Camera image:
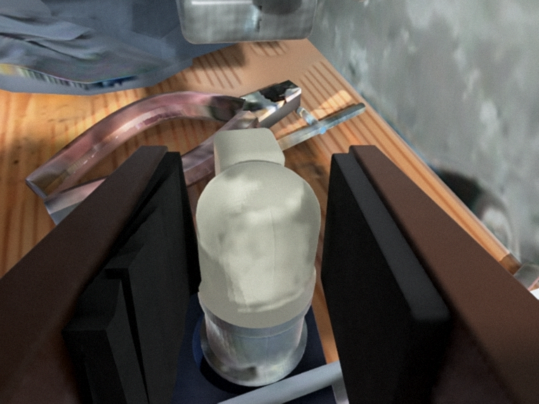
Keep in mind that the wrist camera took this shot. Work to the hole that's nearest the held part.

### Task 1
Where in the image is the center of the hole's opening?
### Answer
[244, 338]

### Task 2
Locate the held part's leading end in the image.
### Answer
[253, 333]

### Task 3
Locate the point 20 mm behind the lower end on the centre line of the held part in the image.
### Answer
[256, 276]

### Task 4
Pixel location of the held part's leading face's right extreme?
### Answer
[306, 334]

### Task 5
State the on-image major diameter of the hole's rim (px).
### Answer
105

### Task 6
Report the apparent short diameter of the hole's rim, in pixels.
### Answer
102

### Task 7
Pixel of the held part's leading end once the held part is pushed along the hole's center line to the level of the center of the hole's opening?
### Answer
[252, 345]

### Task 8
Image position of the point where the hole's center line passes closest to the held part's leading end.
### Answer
[245, 326]

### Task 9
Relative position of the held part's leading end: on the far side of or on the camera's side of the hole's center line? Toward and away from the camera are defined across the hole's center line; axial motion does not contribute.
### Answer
Camera's side

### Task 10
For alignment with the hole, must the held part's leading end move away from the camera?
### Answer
Yes

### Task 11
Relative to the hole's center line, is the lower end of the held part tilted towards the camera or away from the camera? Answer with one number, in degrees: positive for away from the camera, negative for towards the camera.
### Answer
-9.6

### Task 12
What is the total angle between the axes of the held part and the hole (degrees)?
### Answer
9.6
